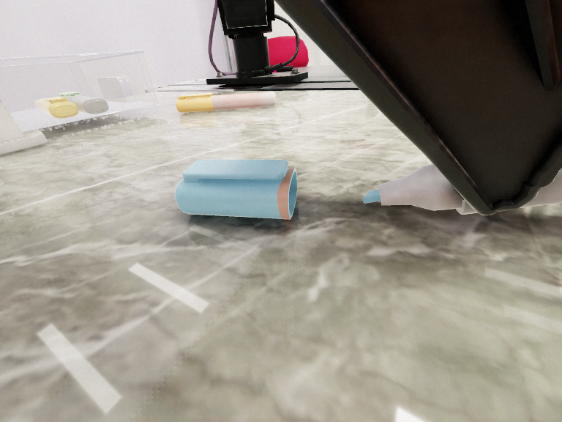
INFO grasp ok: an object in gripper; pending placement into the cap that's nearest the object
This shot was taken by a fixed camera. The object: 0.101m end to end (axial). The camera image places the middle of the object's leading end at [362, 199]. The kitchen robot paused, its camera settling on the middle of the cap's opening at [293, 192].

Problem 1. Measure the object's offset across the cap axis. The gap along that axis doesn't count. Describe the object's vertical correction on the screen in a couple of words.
Move it up
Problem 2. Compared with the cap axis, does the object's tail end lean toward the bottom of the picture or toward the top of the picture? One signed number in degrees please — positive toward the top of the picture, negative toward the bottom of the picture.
11
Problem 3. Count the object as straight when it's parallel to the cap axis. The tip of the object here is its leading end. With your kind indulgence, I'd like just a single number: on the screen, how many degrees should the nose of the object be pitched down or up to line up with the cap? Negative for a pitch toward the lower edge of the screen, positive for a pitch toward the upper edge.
+11°
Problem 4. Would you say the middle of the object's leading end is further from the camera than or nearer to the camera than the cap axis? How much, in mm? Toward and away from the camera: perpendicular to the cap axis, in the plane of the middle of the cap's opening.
Can't tell exactly from this view: probably between 8.0 mm nearer and 4.0 mm further. A closer look or another angle would help.
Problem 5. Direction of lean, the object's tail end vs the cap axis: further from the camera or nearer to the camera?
nearer
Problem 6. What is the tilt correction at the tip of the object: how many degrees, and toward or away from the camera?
11° toward the camera
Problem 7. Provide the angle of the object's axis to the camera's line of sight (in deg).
86 degrees
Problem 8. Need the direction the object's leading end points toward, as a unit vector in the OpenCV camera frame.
[-0.91, 0.14, 0.39]
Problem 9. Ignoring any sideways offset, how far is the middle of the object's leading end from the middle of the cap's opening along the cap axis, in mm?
25.7 mm
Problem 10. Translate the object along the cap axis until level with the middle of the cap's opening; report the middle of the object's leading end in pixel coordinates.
[293, 196]
